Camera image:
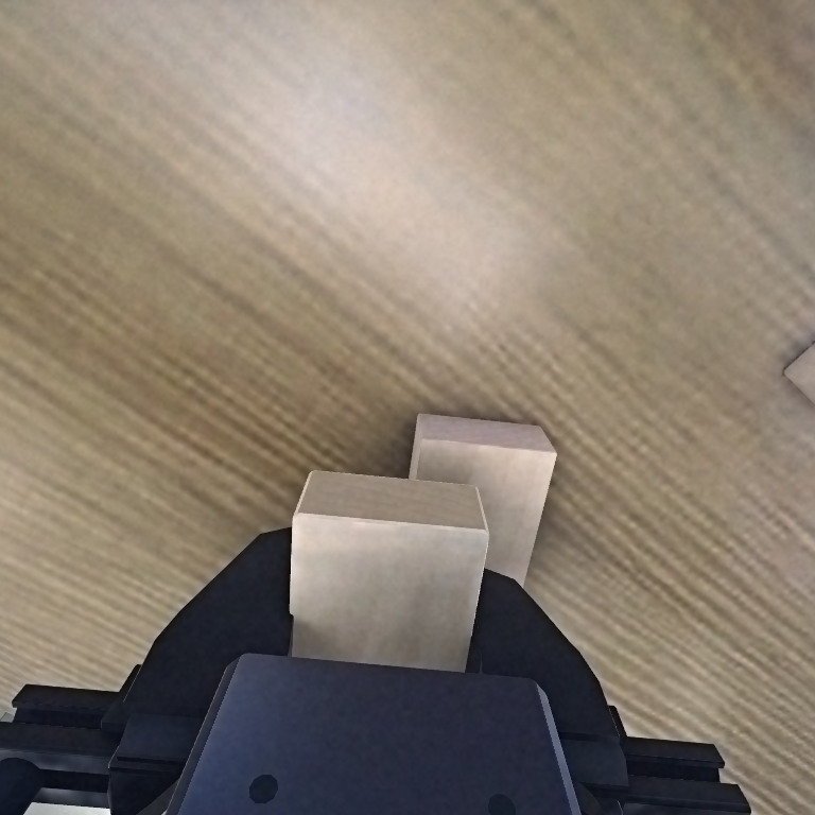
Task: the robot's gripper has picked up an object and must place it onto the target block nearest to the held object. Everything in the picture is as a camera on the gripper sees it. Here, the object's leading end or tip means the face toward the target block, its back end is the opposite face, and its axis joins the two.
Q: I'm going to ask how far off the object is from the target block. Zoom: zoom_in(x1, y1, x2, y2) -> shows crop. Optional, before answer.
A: zoom_in(90, 315, 590, 815)
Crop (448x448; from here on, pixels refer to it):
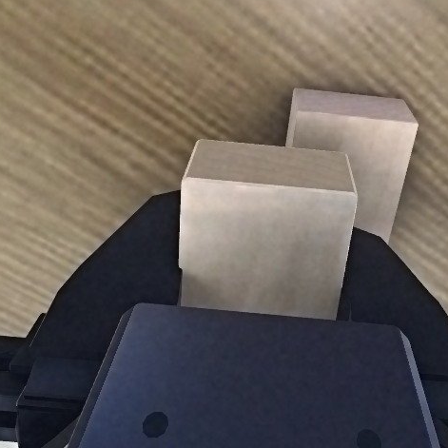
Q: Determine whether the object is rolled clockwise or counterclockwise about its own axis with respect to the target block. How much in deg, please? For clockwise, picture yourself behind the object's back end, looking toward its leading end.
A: 1 deg counterclockwise
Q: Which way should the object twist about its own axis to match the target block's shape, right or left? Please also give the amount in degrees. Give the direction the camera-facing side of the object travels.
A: 1 deg right
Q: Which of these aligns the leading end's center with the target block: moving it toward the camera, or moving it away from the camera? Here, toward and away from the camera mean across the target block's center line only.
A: Away
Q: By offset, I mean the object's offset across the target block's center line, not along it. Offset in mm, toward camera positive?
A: 6.4 mm
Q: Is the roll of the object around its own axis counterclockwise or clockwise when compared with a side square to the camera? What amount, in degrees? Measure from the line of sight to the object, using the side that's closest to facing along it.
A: 2 deg clockwise
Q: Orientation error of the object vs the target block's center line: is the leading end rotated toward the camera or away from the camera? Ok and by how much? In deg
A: 2 deg away
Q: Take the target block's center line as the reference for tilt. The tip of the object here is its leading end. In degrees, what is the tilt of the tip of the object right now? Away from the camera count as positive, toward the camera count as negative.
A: +2°
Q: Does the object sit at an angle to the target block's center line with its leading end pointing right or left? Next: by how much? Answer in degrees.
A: 1 deg right
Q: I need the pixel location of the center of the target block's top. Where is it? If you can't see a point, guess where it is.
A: (337, 222)
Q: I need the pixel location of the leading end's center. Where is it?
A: (259, 273)
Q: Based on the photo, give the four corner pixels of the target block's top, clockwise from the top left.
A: (296, 109), (421, 123), (370, 314), (266, 306)
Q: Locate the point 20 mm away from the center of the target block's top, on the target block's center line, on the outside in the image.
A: (349, 280)
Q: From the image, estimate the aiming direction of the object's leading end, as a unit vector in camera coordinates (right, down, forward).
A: [0.00, -0.34, 0.94]
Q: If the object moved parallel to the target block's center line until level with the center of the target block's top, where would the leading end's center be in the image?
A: (260, 208)
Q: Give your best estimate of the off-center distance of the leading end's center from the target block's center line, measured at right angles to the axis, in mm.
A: 20.2
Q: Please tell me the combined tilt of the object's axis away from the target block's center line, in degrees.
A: 3
